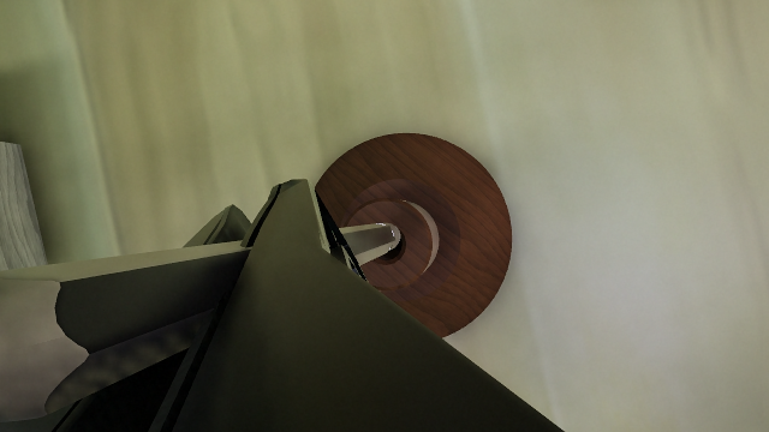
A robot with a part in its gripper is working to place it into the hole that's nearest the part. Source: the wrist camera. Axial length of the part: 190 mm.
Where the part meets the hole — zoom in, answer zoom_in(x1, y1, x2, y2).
zoom_in(330, 160, 460, 290)
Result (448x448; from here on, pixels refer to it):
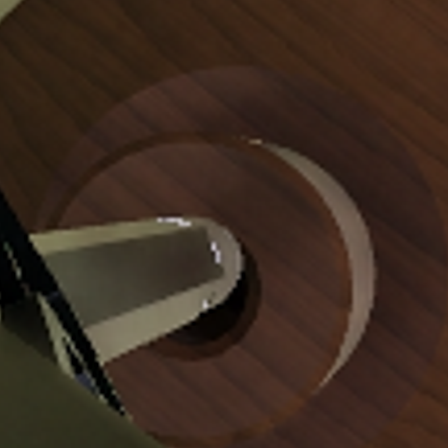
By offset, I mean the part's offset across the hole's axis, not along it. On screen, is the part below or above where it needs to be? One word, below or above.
above
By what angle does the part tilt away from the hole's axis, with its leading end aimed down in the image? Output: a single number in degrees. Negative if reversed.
0
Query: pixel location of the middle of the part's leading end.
[201, 261]
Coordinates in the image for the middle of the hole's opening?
[190, 290]
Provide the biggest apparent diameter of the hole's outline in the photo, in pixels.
127
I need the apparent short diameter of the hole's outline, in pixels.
125
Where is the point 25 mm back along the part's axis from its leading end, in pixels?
[162, 272]
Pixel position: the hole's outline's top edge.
[190, 226]
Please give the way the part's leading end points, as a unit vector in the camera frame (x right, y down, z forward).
[0.12, -0.01, 0.99]
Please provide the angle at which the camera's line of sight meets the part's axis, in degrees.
7
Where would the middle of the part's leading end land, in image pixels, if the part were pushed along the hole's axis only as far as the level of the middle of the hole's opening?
[203, 261]
